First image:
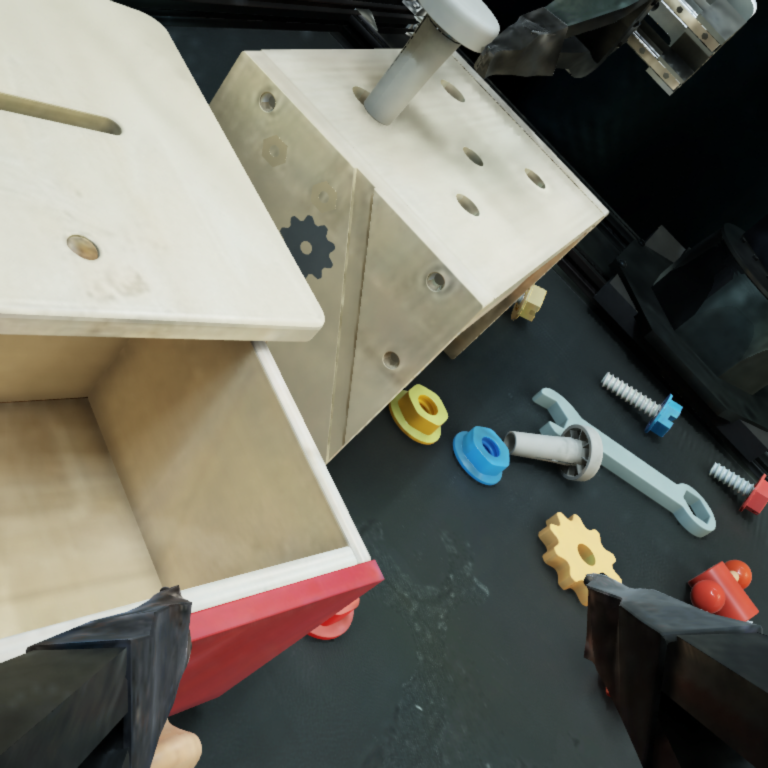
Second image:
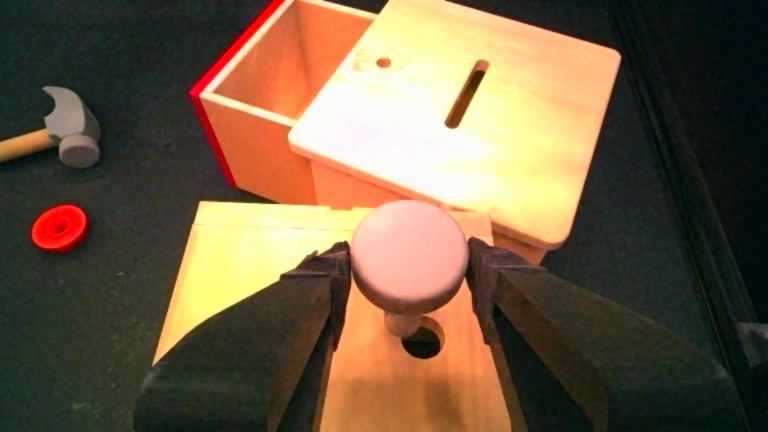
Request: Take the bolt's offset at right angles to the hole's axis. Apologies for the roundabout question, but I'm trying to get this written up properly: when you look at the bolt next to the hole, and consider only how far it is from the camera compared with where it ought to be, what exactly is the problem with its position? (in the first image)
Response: It's too close to the camera

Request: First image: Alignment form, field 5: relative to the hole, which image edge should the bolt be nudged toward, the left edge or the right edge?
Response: Left edge

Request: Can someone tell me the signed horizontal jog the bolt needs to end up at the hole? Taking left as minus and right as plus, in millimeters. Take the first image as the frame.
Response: -5.7 mm
